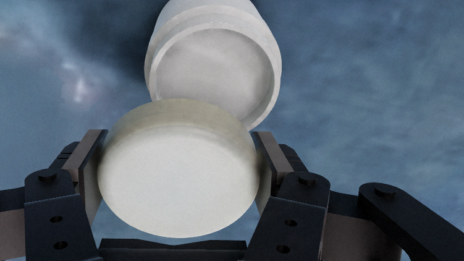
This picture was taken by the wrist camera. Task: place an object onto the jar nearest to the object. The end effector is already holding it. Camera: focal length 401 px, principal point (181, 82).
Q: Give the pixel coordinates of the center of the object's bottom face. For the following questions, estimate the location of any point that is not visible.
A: (178, 161)
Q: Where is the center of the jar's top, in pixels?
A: (214, 85)
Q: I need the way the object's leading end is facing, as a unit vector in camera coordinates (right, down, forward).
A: [0.01, -0.53, 0.85]
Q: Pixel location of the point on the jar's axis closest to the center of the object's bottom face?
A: (214, 90)
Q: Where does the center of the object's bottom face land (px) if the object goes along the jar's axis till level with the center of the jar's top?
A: (179, 155)
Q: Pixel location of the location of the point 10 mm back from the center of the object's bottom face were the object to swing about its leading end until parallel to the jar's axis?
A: (178, 179)
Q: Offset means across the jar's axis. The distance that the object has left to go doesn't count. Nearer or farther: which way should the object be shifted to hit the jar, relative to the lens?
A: Nearer
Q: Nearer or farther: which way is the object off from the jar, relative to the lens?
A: Farther
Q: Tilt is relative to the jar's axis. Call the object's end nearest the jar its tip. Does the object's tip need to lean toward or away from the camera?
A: It needs to lean away from the camera.
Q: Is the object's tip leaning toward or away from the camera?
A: It's leaning toward the camera.
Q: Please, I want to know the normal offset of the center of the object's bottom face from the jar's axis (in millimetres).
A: 31
